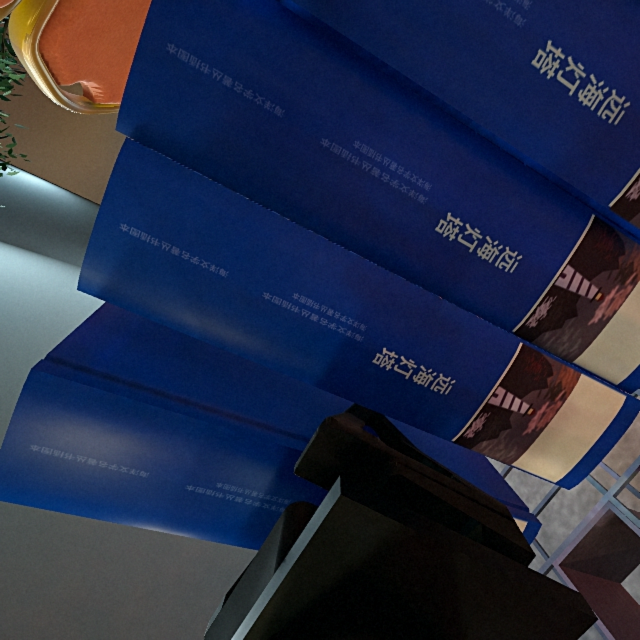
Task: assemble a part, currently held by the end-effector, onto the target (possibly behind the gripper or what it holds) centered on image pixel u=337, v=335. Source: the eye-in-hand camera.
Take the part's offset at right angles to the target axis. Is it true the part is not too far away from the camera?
Yes

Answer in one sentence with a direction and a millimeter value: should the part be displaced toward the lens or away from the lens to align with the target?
It should be displaced 12 mm away from the lens.

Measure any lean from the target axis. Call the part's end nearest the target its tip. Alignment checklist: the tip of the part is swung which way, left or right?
right

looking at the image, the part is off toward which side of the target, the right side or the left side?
the left side

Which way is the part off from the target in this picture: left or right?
left
